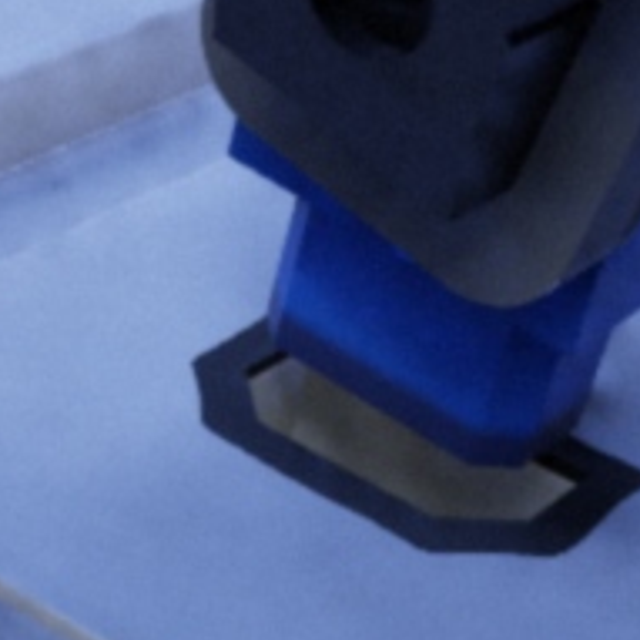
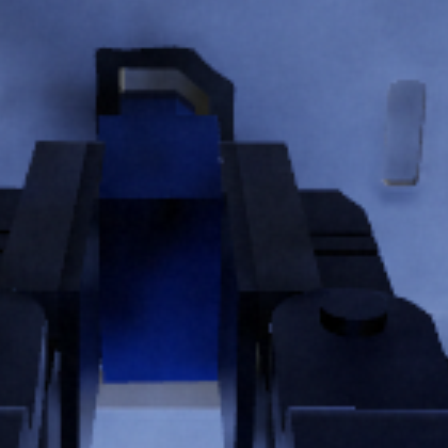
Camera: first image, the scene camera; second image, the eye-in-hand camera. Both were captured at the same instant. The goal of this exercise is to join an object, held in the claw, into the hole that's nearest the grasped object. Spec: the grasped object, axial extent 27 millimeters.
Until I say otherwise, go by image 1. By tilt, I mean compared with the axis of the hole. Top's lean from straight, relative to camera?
3° toward the camera.
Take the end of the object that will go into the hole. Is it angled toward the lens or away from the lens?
Away from the lens
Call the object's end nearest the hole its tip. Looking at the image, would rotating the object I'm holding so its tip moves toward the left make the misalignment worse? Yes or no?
Yes
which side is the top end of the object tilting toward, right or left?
right
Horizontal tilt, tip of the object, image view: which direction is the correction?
Right
